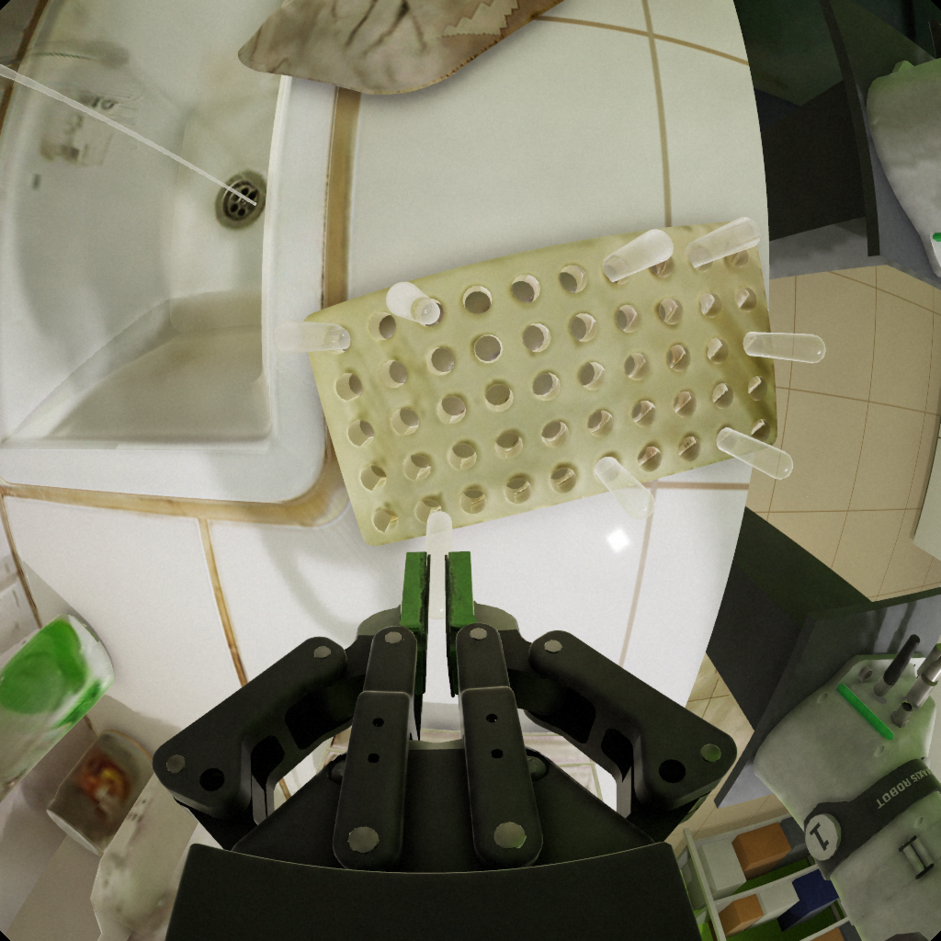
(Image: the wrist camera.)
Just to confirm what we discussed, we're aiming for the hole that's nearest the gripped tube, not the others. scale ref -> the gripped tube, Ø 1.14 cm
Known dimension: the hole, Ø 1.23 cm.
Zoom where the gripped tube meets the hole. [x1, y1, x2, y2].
[400, 490, 500, 590]
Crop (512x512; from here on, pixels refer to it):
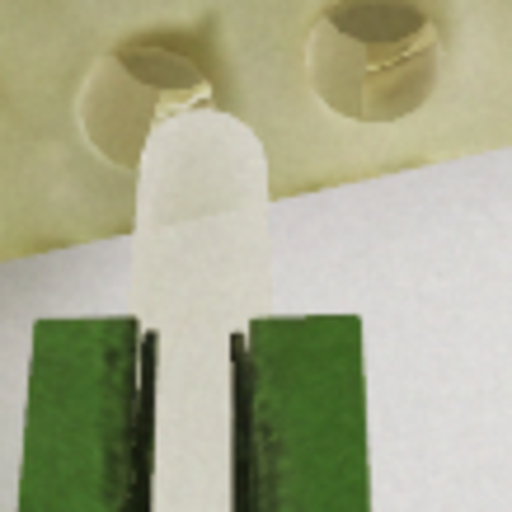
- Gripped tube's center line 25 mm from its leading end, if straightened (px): (176, 287)
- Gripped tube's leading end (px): (203, 166)
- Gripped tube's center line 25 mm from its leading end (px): (200, 290)
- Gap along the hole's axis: 3.4 mm

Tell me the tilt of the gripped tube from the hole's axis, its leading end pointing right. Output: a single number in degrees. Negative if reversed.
-4.3
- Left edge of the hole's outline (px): (80, 92)
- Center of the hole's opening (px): (147, 110)
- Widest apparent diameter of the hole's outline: 136 px
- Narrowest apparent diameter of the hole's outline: 124 px
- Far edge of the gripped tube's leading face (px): (188, 222)

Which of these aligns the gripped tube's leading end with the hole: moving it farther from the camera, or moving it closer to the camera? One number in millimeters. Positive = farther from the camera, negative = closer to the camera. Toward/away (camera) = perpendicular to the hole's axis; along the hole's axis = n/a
-2.5

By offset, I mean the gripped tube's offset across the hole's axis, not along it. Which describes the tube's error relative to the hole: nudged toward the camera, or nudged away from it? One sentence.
It's nudged away from the camera.

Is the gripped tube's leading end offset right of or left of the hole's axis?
Right

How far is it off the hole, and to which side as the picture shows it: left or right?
6.1 mm to the right
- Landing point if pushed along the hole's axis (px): (206, 151)
